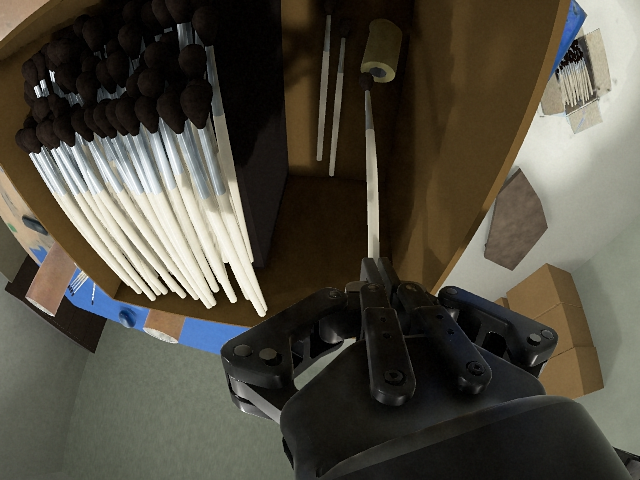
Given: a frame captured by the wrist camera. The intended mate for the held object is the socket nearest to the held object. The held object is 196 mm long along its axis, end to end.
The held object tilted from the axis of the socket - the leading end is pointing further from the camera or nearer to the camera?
further

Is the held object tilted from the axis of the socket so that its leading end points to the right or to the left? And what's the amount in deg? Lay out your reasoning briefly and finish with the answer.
Leading end at (365, 74)
50 mm back along its center line: (369, 122)
If it were straight, that would be at (353, 125)
The difference has a component of 14.7 px to the right
At about 1.36 px/mm, that's 14.7 / 1.36 = 10.8 mm
Its back end leans asin(10.8 / 50) = 12° that way, so its leading end points to the left
=> 12 degrees left

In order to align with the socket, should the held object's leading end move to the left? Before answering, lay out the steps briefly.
Leading end at (365, 74), socket at (377, 72)
Gap along the axis ≈ 3.7 mm
Pushed straight in, it lands at (366, 71)
Its miss has a component of 11.2 px to the left
Scale that way ≈ 1.23 px/mm
Offset = 11.2 / 1.23 = 9.1 mm
=> no

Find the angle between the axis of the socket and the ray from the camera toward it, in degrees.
53

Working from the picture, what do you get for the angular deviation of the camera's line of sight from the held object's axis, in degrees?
45

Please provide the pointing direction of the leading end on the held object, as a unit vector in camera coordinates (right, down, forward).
[0.03, -0.98, 0.19]

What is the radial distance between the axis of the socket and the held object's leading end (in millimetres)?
9.3
